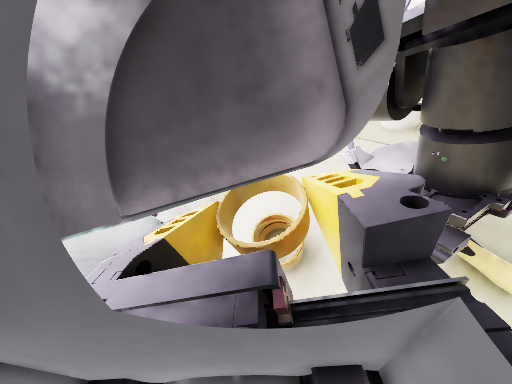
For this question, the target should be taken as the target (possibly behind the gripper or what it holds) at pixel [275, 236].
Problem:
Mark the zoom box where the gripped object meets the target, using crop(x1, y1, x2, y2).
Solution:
crop(190, 120, 380, 310)
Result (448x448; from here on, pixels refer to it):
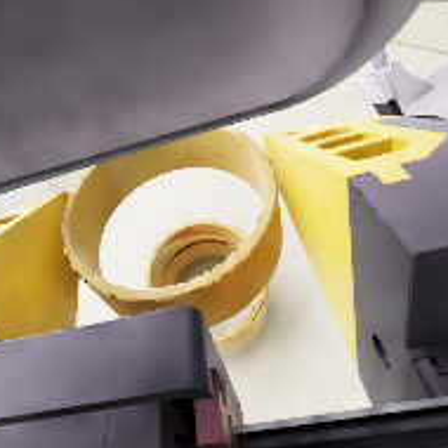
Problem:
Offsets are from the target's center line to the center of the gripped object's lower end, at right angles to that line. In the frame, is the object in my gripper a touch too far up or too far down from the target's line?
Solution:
down
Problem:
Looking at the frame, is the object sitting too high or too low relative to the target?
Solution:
Too low
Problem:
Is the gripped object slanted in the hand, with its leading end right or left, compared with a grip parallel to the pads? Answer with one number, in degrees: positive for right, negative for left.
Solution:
0
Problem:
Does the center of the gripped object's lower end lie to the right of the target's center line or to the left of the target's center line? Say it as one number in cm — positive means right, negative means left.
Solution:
0.75
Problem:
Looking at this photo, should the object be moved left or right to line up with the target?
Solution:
It should be moved left.
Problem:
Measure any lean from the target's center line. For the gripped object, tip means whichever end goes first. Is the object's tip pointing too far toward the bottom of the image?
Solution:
Yes
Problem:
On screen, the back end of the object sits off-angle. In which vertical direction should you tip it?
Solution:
Down
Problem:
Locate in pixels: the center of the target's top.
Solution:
(202, 275)
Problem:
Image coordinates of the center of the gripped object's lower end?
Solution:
(180, 233)
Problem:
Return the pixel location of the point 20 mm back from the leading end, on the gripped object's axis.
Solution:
(164, 199)
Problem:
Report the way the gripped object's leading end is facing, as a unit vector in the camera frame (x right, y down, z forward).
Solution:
[0.31, 0.66, 0.68]
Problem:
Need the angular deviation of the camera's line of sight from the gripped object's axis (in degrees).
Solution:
36 deg
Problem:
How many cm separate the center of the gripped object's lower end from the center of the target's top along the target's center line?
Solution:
Hard to tell at this size: about 7.20 to 9.40 cm. A closer look would settle it.
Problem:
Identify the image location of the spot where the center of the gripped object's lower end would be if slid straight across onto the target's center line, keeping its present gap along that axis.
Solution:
(160, 211)
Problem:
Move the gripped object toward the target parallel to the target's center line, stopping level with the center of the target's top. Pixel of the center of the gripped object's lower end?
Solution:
(217, 292)
